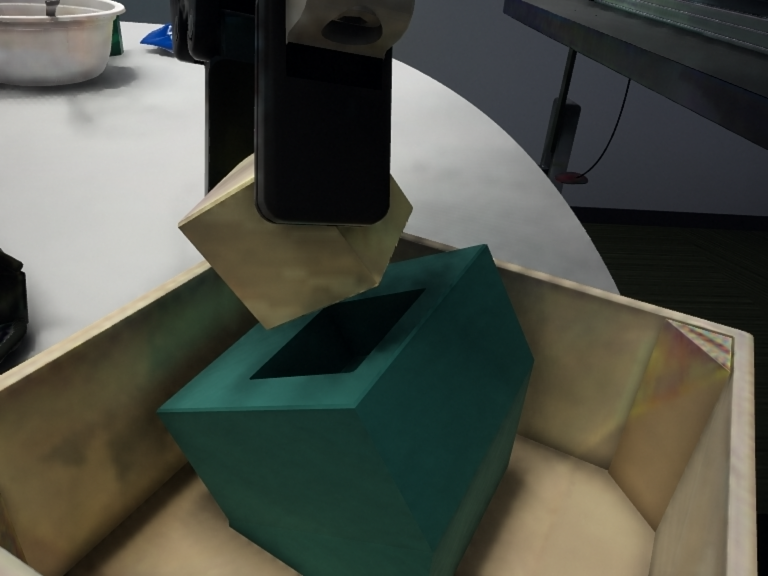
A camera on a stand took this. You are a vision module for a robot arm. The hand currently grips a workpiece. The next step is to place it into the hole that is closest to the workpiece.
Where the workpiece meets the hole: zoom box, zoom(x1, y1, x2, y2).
zoom(140, 110, 600, 570)
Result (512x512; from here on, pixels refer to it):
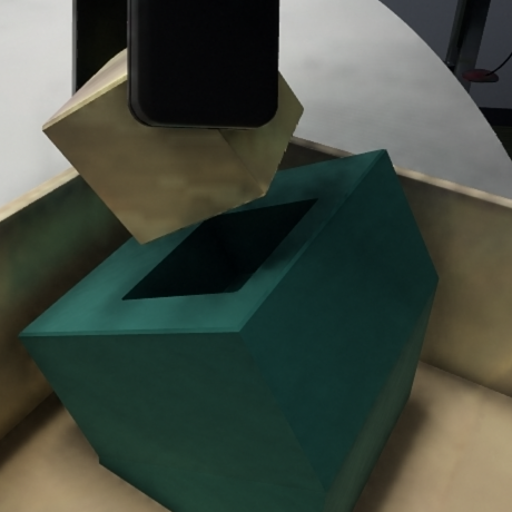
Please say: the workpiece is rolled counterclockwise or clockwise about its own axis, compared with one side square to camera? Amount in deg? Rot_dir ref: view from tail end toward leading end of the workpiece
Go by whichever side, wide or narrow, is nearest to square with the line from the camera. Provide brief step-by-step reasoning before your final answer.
Across its leading end, its midline runs from (170, 201) to (288, 148)
Square to the camera, that would run from (164, 223) to (287, 130)
So it's rolled about 36° clockwise
Final answer: clockwise, 36°
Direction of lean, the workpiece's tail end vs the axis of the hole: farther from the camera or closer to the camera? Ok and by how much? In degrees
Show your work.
If it were straight, the workpiece would be seen about 75° from end-on
It's seen about 71° from end-on
Its tail end leans 75 - 71 = 4° closer to the camera, so its leading end points farther from the camera
Final answer: closer, 4°
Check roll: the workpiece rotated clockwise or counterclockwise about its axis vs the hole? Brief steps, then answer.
Across its leading end, its midline runs from (170, 201) to (288, 148)
Matched to the hole, that would run from (176, 192) to (283, 157)
So it's rolled about 11° counterclockwise
Final answer: counterclockwise
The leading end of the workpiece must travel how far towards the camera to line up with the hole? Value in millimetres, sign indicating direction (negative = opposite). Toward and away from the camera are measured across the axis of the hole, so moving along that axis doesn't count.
-6.3
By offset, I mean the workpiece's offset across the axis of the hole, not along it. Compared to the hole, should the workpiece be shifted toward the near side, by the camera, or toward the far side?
Toward the far side, 6.3 mm.
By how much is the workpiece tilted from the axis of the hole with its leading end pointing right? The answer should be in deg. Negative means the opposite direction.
10
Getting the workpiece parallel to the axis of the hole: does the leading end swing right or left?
left
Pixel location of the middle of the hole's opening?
(220, 248)
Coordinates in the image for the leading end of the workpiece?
(226, 176)
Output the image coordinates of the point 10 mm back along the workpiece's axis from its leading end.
(194, 134)
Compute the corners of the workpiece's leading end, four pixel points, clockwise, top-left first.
(195, 161), (306, 108), (267, 196), (140, 248)
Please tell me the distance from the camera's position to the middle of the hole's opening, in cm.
13.7 cm
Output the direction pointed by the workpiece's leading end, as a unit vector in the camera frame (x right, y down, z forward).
[0.55, 0.74, 0.38]
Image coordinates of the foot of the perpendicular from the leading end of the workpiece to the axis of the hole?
(188, 186)
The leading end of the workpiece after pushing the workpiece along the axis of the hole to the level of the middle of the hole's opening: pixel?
(259, 241)
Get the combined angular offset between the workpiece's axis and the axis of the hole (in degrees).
11°
